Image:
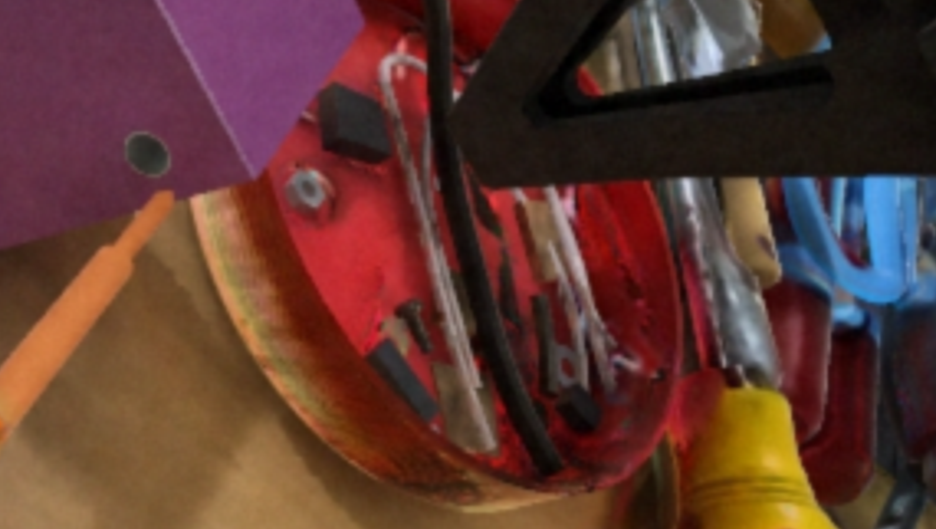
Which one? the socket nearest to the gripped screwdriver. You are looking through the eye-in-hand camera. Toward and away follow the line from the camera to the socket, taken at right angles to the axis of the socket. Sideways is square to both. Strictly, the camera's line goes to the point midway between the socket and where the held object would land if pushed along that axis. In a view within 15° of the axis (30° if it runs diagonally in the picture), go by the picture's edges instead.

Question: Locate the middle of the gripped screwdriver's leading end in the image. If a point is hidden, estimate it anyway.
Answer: (170, 192)
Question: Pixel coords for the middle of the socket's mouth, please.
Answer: (147, 154)
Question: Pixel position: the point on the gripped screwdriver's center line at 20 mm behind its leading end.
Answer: (93, 288)
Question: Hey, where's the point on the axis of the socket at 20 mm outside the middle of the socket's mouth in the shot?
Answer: (67, 253)
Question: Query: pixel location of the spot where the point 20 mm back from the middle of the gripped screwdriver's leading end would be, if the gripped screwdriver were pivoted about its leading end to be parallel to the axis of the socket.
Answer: (92, 295)
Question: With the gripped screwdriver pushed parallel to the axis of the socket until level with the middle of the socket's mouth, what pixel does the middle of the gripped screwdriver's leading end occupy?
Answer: (178, 181)
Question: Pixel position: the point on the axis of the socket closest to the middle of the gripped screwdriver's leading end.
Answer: (138, 165)
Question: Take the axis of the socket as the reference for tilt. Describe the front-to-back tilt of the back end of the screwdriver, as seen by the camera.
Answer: Leaning toward the camera
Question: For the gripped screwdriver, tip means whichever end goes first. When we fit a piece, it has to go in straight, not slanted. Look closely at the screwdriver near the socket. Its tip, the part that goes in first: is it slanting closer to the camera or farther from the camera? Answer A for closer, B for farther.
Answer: B
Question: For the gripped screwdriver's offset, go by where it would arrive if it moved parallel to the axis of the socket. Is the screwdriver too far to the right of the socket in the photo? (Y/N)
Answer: Y
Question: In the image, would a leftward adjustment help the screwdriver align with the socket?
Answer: Yes
